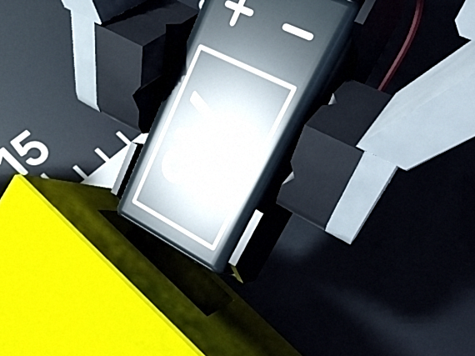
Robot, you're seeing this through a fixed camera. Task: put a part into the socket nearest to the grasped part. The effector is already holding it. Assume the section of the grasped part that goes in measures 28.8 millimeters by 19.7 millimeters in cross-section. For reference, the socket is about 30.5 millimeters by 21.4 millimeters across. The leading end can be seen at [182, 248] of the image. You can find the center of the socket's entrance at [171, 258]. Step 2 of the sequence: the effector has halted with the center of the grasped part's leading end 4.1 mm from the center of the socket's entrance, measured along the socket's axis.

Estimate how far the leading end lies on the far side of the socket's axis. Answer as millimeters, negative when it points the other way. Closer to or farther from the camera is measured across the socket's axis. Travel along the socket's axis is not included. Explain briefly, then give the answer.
Leading end at [182, 248], socket at [171, 258]
Gap along the axis ≈ 4.1 mm
Pushed straight in, it lands at [170, 263]
Its miss has a component of 4.4 px closer to the camera
Scale that way ≈ 1.4 px/mm
Offset = 4.4 / 1.4 = 3.1 mm
Answer: -3.1
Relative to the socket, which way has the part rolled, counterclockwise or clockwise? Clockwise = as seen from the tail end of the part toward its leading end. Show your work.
Across its leading end, its midline runs from [129, 216] to [241, 284]
Matched to the socket, that would run from [126, 216] to [243, 283]
So it's rolled about 5° clockwise
Answer: clockwise
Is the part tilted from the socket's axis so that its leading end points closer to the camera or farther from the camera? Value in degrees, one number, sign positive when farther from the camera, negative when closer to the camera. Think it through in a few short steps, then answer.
If it were straight, the part would be seen about 75° from end-on
It's seen about 78° from end-on
Its tail end leans 78 - 75 = 3° farther from the camera, so its leading end points closer to the camera
Answer: -3
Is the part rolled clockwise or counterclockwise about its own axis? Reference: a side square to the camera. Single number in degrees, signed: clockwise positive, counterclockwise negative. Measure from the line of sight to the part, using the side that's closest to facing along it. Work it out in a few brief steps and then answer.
Across its leading end, its midline runs from [129, 216] to [241, 284]
Square to the camera, that would run from [119, 217] to [245, 279]
So it's rolled about 22° clockwise
Answer: 22
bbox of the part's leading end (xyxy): [117, 216, 254, 285]
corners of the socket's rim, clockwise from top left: [96, 209], [142, 212], [234, 300], [207, 316]
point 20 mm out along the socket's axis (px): [232, 183]
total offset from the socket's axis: 3.2 mm
